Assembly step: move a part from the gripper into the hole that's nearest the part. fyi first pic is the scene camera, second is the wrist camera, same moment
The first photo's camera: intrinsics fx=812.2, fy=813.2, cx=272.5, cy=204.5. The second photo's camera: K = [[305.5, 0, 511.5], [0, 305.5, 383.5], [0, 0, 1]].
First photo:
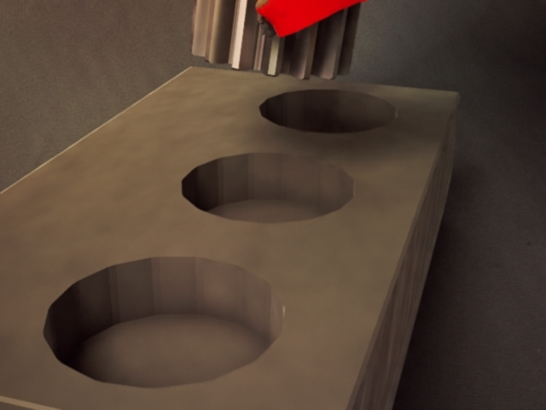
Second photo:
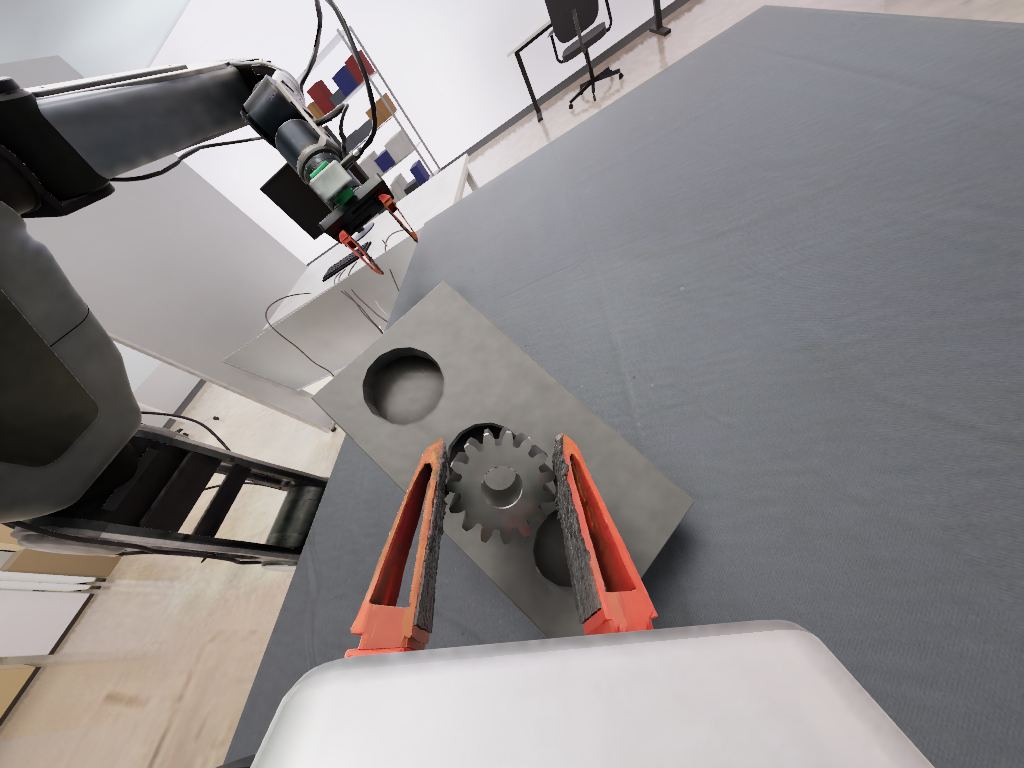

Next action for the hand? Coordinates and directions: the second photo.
Tilt the part's rear end 9 degrees up in the image, pivoting on its leading end. Move the part 0.007 m left and 0.003 m up in the image. Then push it straight in.
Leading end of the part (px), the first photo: (269, 60)
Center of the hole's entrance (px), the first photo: (268, 184)
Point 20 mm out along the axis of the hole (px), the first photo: (269, 113)
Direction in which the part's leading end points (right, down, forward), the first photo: [-0.14, 0.93, 0.35]
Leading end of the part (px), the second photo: (499, 473)
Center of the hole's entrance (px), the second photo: (486, 464)
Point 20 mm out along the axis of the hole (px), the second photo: (485, 465)
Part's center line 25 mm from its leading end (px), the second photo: (501, 487)
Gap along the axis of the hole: 0.032 m
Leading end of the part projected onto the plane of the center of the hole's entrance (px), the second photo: (498, 469)
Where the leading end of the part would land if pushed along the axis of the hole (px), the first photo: (268, 173)
